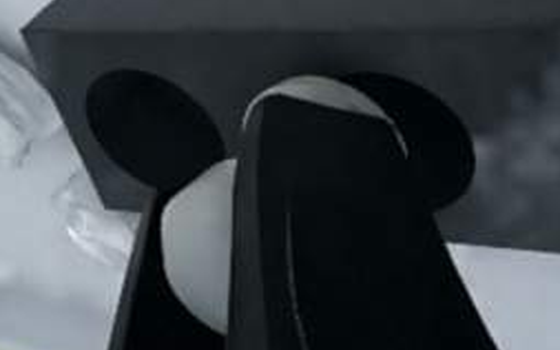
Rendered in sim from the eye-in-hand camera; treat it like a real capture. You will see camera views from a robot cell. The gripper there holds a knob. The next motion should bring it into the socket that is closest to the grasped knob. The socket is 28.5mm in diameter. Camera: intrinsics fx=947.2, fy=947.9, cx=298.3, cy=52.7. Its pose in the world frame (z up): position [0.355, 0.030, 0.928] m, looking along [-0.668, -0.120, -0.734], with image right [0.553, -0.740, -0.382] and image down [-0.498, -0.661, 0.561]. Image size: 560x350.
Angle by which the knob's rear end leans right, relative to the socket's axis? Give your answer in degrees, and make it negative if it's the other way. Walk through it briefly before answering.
Leading end at (331, 146)
30 mm back along its center line: (232, 275)
If it were straight, that would be at (252, 288)
The difference has a component of 23.1 px left
At about 7.46 px/mm, that's 23.1 / 7.46 = 3.1 mm
Its rear end leans asin(3.1 / 30) = 6° that way, so its leading end points right
Answer: -6
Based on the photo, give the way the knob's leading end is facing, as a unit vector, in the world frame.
[0.03, -0.10, -0.99]
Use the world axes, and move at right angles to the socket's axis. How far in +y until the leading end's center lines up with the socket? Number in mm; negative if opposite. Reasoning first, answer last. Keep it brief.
Move right ≈ 7.5 mm, along [0.32, -0.95, 0.00]
Move away from the camera ≈ -2.2 mm, along [-0.95, -0.32, 0.00]
y: 7.5 × -0.95 + -2.2 × -0.32 = -6.4 mm
Answer: -6.4
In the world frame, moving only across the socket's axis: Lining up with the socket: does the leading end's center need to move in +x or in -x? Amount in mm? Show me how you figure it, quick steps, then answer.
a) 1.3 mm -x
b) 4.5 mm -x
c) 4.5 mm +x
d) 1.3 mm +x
Move right ≈ 7.5 mm, along [0.32, -0.95, 0.00]
Move away from the camera ≈ -2.2 mm, along [-0.95, -0.32, 0.00]
x: 7.5 × 0.32 + -2.2 × -0.95 = 4.5 mm
Answer: c
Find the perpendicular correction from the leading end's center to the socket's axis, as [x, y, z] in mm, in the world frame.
[4.5, -6.4, 0.0]
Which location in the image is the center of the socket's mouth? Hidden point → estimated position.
(386, 146)
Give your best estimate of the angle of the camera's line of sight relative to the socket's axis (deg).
45°
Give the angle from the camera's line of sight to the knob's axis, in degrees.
47°
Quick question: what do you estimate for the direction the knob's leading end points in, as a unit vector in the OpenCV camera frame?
[0.47, -0.51, 0.72]
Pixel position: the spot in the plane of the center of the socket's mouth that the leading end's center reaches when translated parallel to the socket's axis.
(339, 132)
